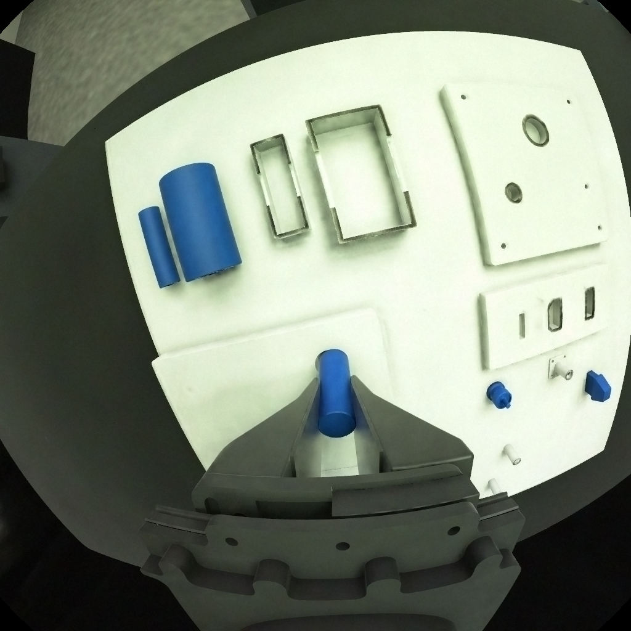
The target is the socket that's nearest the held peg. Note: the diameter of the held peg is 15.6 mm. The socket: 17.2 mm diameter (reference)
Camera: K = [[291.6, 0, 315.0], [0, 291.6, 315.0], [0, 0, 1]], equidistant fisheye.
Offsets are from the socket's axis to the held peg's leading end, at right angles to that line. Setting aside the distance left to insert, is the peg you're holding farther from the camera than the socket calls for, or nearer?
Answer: Nearer

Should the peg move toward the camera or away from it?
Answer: away

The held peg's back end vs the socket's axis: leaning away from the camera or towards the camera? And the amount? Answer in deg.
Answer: Away, 8.0 degrees

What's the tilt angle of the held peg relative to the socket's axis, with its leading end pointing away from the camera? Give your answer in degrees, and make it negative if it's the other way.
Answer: -8.0

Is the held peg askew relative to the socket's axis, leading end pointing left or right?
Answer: Left

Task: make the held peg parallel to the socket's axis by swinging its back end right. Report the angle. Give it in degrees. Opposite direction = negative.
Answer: -4.1
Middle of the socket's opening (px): (330, 364)
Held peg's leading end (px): (334, 360)
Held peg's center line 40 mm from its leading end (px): (336, 410)
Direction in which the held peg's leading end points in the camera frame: [0.03, -0.40, 0.92]
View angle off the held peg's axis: 32.7 degrees
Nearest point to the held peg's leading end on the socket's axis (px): (330, 367)
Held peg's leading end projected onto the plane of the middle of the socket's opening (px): (334, 357)
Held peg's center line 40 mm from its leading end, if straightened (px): (330, 400)
